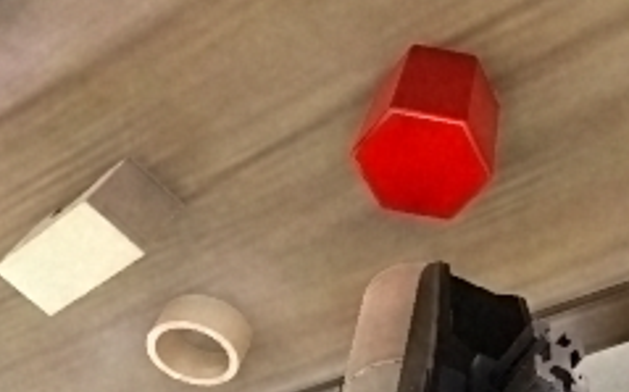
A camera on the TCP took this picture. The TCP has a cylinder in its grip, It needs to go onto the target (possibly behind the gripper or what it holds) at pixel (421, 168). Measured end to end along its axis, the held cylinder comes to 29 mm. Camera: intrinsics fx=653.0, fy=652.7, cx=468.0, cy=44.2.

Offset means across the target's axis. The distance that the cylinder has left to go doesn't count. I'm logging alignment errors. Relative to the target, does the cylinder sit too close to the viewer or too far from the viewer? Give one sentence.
It sits too far from the viewer.

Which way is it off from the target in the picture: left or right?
Right

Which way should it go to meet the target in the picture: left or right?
Left

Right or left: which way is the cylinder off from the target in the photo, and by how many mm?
Right, 8.0 mm

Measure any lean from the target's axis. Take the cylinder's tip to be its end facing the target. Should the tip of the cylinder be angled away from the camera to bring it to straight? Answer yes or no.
no
